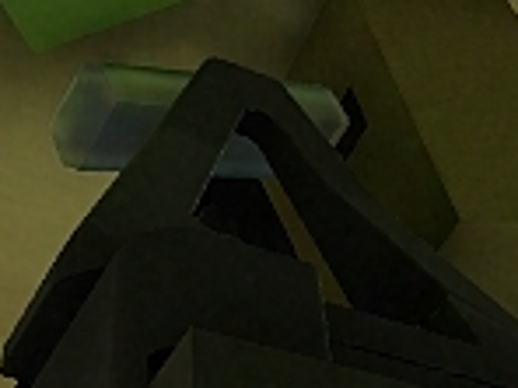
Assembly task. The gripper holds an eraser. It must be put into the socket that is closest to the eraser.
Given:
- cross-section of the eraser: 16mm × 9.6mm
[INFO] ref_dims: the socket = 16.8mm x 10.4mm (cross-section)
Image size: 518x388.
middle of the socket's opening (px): (340, 136)
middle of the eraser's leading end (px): (323, 133)
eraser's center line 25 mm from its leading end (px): (208, 125)
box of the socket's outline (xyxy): [315, 84, 367, 187]
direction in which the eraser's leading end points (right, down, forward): [0.76, 0.12, 0.64]
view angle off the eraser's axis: 51.4 deg
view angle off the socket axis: 60.8 deg
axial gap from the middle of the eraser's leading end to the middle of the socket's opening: 2.8 mm
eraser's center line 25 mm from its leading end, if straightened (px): (196, 123)
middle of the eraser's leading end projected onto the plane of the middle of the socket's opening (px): (336, 135)
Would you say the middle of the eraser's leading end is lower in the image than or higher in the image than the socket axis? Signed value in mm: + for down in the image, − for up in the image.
-0.2
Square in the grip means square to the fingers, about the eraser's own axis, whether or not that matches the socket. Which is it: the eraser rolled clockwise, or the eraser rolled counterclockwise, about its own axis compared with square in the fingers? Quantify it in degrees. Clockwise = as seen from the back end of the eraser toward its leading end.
counterclockwise, 0.7 deg
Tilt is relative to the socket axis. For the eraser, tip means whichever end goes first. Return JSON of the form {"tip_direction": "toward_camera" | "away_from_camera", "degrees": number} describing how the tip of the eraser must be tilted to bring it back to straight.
{"tip_direction": "toward_camera", "degrees": 10.3}
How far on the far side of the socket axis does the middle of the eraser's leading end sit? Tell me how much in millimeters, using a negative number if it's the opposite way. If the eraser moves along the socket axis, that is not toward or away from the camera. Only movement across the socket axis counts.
1.5
